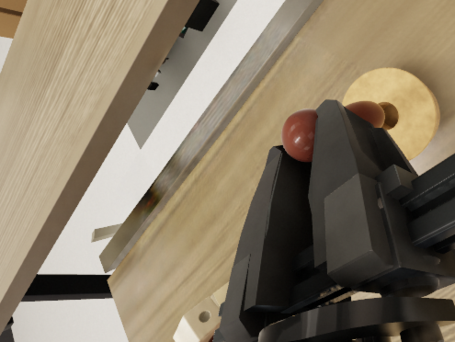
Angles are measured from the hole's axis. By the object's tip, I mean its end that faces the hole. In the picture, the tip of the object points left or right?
right
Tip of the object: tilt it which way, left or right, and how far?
3° to the left
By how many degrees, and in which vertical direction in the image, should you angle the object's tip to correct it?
5° down
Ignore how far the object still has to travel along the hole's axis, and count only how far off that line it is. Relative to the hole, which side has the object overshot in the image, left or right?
Right
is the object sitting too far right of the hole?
yes
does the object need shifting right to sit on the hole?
no
